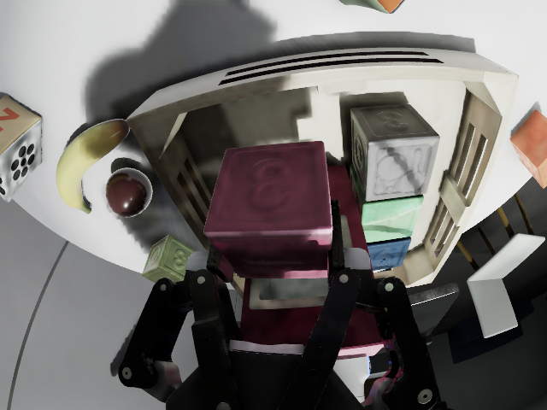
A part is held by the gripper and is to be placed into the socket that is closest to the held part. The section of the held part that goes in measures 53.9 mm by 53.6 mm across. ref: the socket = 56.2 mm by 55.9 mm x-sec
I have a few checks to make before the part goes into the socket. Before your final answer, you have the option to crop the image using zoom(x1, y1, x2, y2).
zoom(160, 70, 410, 320)
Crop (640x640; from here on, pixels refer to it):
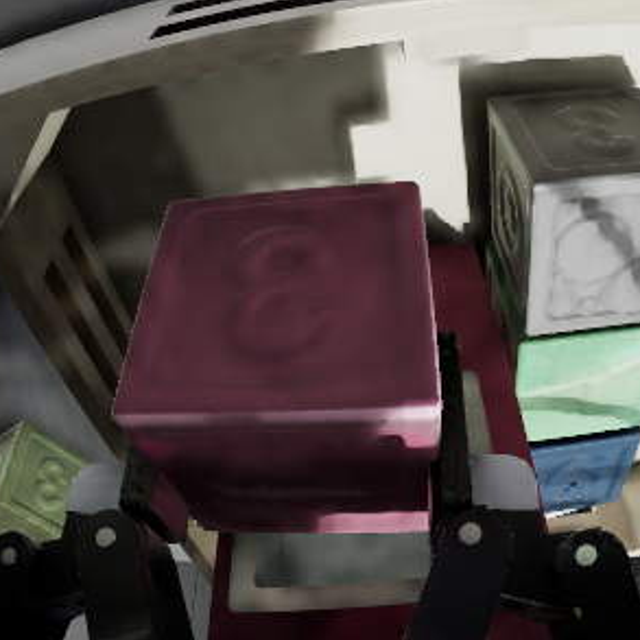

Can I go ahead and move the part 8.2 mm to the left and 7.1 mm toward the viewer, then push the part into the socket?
No. That move goes the wrong way. Swing the part's tail end 8° away from the viewer, pivoting on its leading end. Twist it 3° anticlockwise, as seen from its tail end. Shift the part 8.2 mm to the right and 7.1 mm toward the viewer. Then guide it straight in.
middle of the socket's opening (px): [365, 482]
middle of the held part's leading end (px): [320, 432]
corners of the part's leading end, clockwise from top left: [228, 350], [422, 340], [432, 532], [202, 533]
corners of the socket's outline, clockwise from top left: [266, 409], [458, 388], [487, 570], [253, 588]
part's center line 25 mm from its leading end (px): [304, 376]
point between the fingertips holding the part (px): [304, 351]
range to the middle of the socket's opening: 16.5 cm
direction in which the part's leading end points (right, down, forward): [0.17, 0.59, 0.79]
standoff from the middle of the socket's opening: 16.1 mm
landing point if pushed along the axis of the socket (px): [329, 468]
